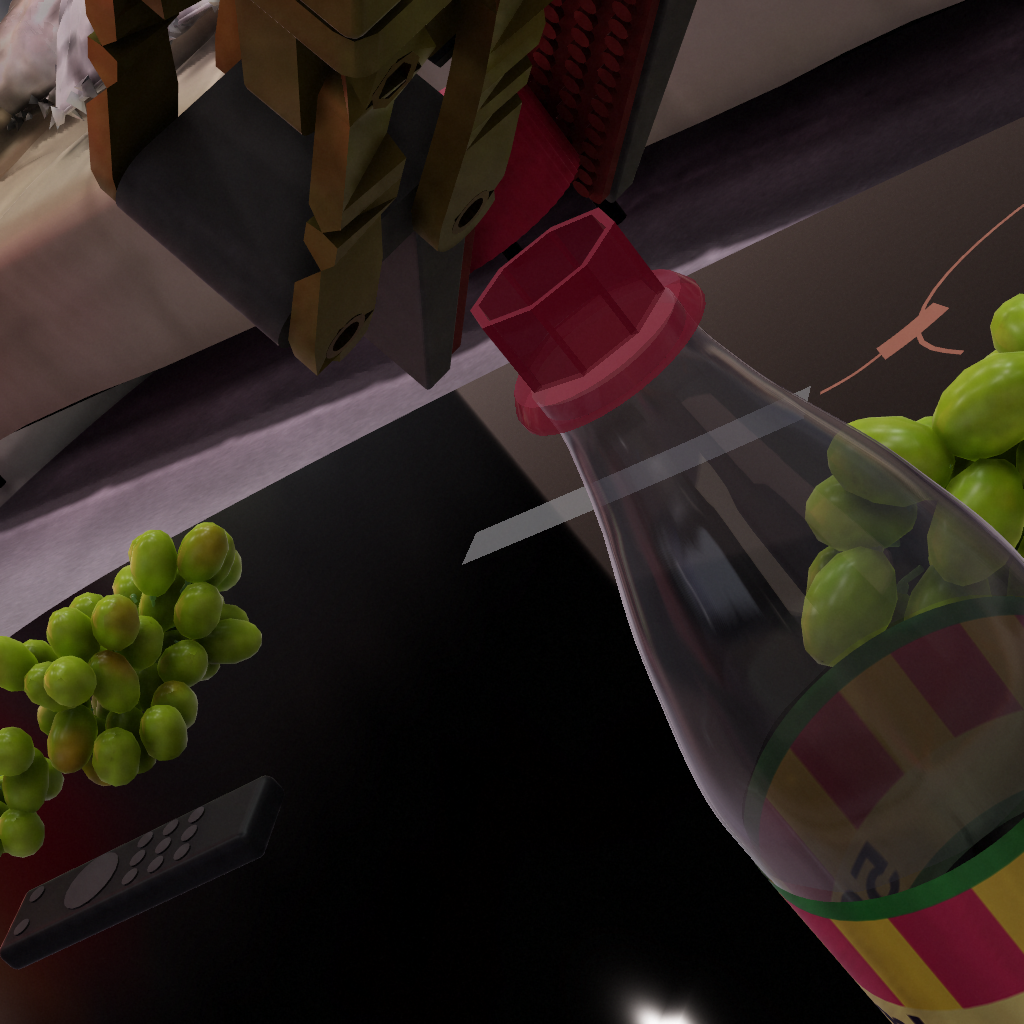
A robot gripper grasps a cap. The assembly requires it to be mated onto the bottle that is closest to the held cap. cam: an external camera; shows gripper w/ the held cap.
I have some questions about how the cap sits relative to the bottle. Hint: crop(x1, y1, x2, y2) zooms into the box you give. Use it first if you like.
crop(290, 10, 670, 390)
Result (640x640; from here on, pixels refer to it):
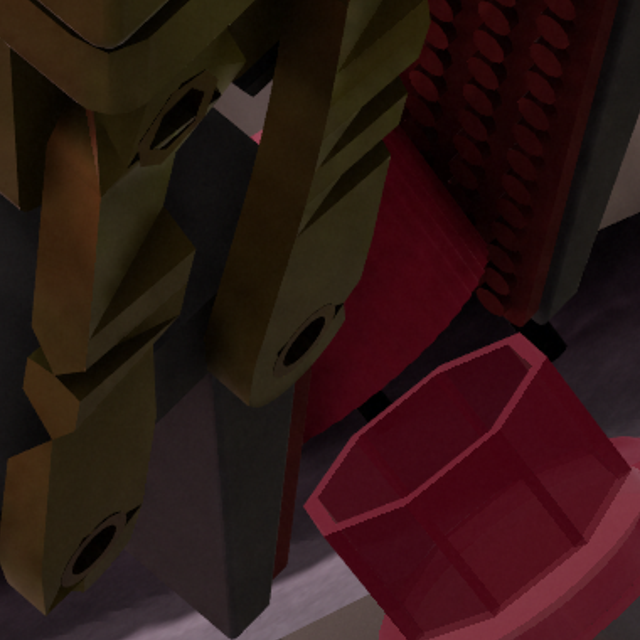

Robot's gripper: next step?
Shift the cap 1.5 mm right and 3.3 mm to the near side. Then slide it straight on.

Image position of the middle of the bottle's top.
(422,432)

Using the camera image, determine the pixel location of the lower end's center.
(338,354)

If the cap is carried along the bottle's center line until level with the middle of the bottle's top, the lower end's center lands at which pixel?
(401,434)
